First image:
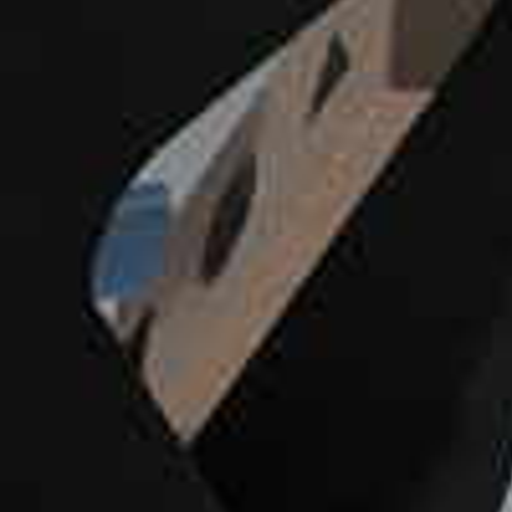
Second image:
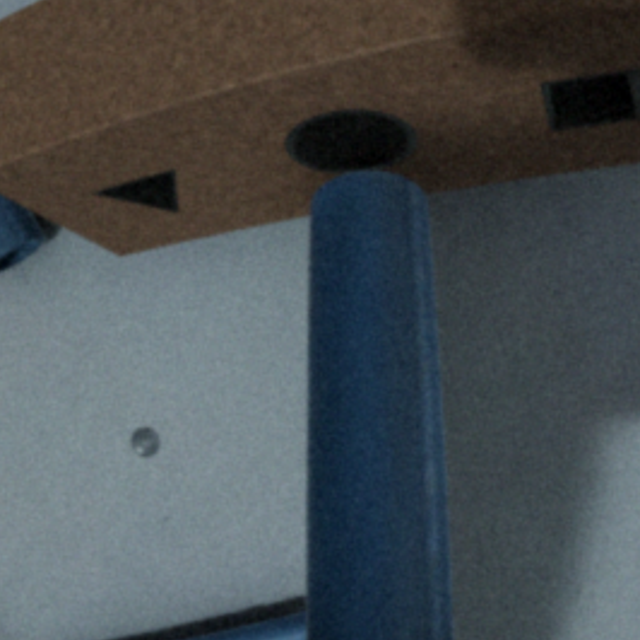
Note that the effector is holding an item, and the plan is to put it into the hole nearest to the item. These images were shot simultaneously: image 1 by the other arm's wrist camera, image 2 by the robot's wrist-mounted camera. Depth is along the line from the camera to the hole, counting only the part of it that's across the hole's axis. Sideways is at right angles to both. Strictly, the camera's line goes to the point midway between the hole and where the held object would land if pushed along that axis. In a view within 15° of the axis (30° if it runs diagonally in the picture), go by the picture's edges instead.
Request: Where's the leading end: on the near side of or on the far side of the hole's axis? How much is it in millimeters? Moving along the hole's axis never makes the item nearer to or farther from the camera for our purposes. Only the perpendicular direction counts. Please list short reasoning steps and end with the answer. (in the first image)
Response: The first image: leading end at [151, 235], hole at [229, 220]
The second image: leading end at [369, 206], hole at [351, 143]
Let g be the gap along the axis, d the offset away from the first image's camera, and s the offset downward in the first image
s ≈ 2.6 mm
In the first image it looks 14.3 mm out along the axis: 0.96 g + 0.27 d = 14.3
In the second image it looks 2.7 mm across the axis (right is positive): 0.95 d + 0.31 s = 2.7
Solving: g = 14.3 mm, d = 2.0 mm
Final answer: far side, 2.0 mm

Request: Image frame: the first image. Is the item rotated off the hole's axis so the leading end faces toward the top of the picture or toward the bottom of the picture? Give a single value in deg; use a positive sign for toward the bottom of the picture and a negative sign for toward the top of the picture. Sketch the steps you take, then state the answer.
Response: Leading end at [151, 235]
10 mm back along its center line: [97, 246]
If it were straight, that would be at [99, 236]
The difference has a component of 11.1 px toward the bottom of the picture
At about 5.83 px/mm, that's 11.1 / 5.83 = 1.9 mm
Its tail end leans asin(1.9 / 10) = 11° that way, so its leading end points toward the top of the picture
Final answer: -11

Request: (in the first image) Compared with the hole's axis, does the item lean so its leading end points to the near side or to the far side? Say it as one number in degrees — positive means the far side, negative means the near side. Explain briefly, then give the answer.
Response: If it were straight, the item would be seen about 76° from end-on
It's seen about 71° from end-on
Its tail end leans 76 - 71 = 5° to the near side, so its leading end points to the far side
Final answer: 5
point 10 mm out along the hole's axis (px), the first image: [180, 221]
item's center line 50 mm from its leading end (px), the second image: [376, 472]
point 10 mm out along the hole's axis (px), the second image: [353, 190]
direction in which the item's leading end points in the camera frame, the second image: [-0.01, -0.92, 0.38]
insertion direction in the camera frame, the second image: [-0.04, -0.98, 0.18]
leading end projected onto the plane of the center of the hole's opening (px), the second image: [365, 138]
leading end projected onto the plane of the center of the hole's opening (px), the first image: [221, 233]
